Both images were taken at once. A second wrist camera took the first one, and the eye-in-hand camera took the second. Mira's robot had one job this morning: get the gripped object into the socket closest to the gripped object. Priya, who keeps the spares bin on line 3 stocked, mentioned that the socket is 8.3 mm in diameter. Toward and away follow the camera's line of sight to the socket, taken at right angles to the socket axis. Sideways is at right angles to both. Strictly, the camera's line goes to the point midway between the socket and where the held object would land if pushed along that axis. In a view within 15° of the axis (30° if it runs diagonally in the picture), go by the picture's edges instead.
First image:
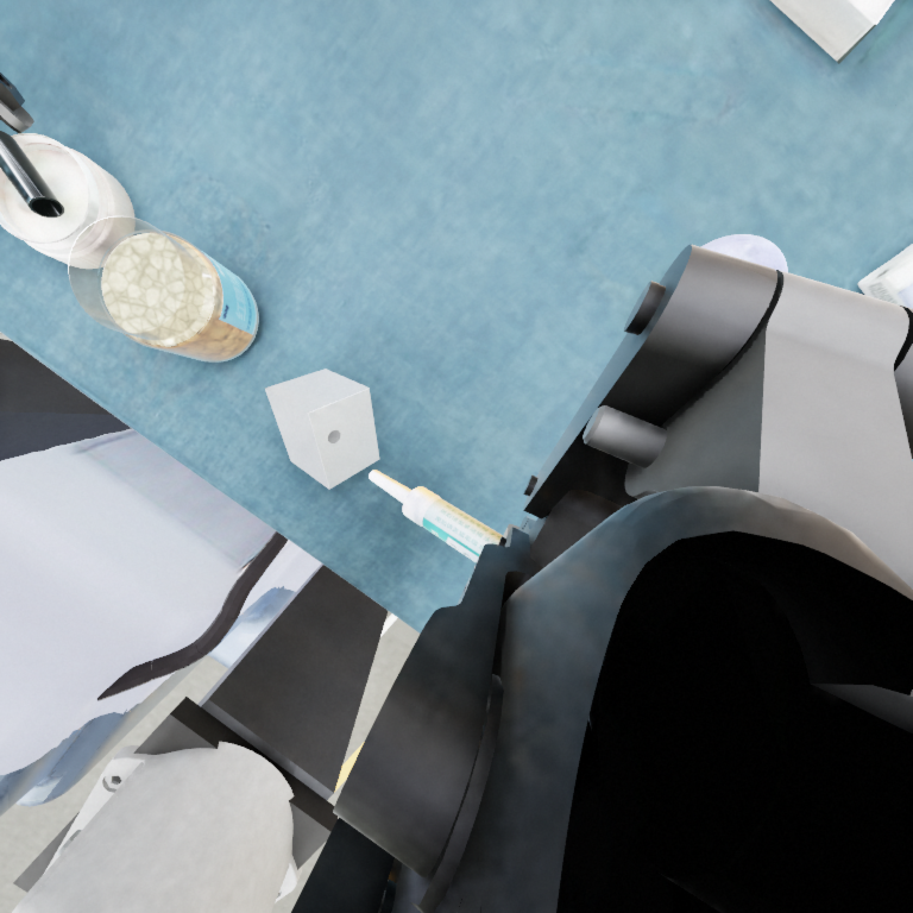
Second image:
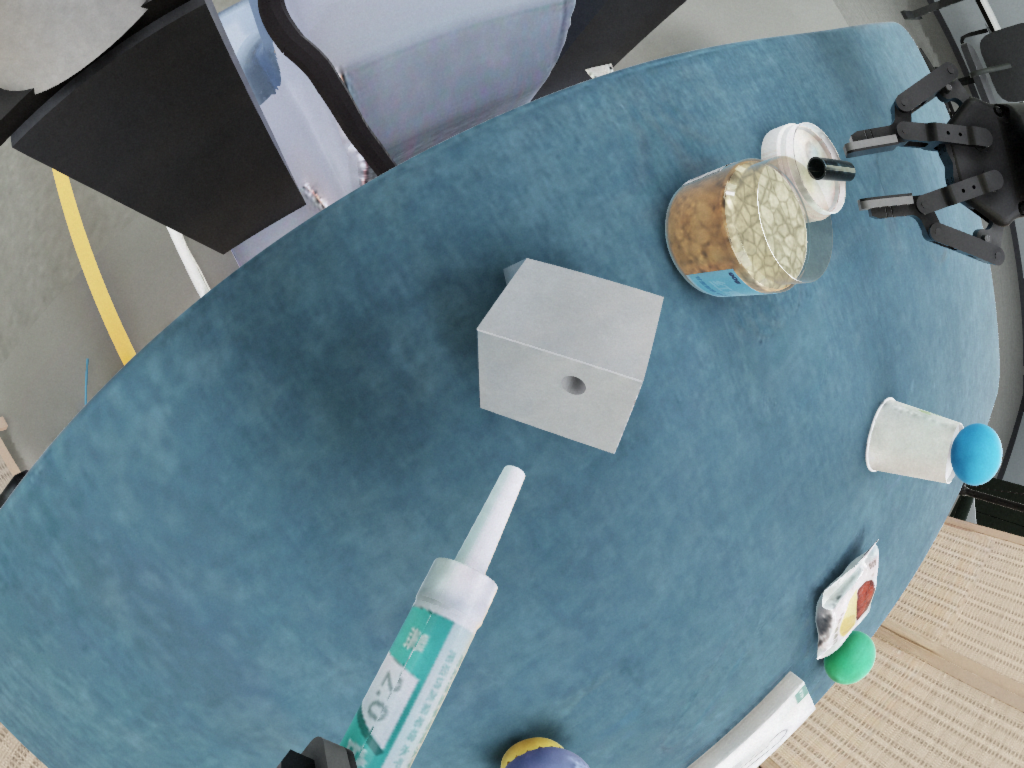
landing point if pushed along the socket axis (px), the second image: x=561, y=371

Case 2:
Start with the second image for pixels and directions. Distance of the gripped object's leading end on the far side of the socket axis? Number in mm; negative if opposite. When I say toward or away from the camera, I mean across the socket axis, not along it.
-4.1

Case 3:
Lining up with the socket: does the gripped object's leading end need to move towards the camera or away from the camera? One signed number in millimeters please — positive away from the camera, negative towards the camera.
+4.1
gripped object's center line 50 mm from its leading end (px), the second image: x=428, y=650

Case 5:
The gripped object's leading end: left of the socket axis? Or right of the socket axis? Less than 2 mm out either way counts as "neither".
left
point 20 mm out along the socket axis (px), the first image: x=356, y=449
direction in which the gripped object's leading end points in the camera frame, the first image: [-0.78, -0.39, 0.50]
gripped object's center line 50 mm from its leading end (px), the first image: x=446, y=521
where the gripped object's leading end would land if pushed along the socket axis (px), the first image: x=328, y=447
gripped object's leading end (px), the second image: x=514, y=472
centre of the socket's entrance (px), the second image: x=573, y=385
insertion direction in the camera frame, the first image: [-0.79, -0.39, 0.48]
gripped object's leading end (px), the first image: x=373, y=474
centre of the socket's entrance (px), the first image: x=334, y=436
